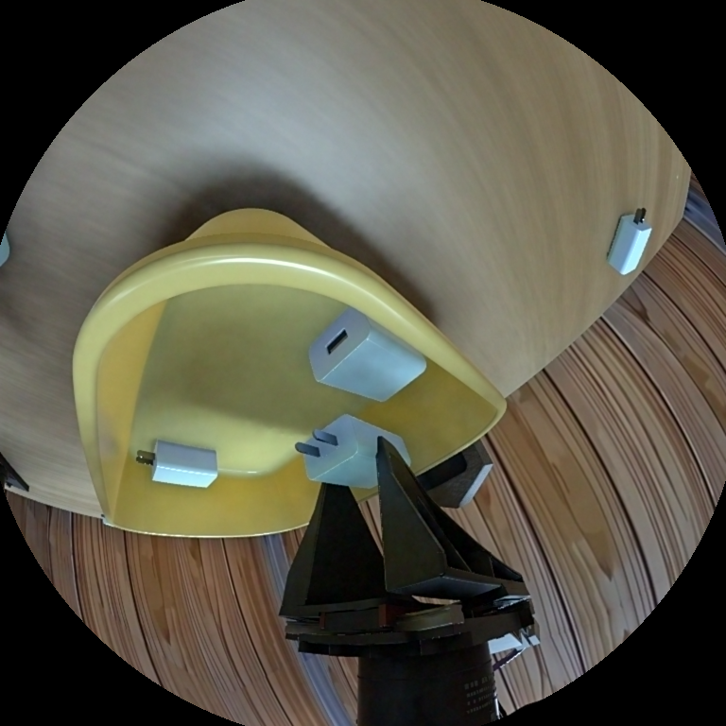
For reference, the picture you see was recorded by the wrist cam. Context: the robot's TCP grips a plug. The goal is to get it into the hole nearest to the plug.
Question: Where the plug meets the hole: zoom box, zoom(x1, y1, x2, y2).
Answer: zoom(240, 320, 470, 550)
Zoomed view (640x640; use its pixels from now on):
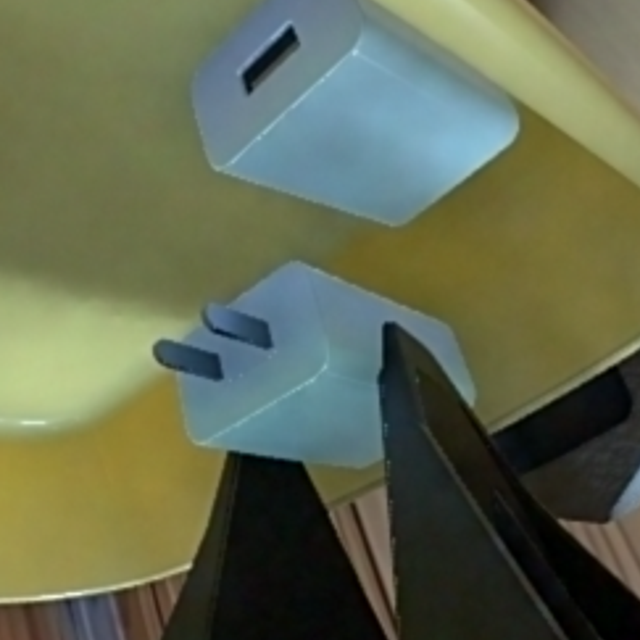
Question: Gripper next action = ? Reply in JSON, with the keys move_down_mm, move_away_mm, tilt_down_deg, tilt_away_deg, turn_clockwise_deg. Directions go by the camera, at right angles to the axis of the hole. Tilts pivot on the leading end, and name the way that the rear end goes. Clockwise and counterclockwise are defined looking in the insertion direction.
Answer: {"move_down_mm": 3.0, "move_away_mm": -15.6, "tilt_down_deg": 8, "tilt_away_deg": 1, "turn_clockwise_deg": 2}
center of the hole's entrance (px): (548, 402)
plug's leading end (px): (398, 396)
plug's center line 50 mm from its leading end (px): (233, 352)
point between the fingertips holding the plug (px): (357, 401)
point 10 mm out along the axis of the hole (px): (532, 403)
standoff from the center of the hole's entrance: 45 mm
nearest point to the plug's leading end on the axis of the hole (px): (459, 408)
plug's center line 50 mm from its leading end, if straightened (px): (226, 392)
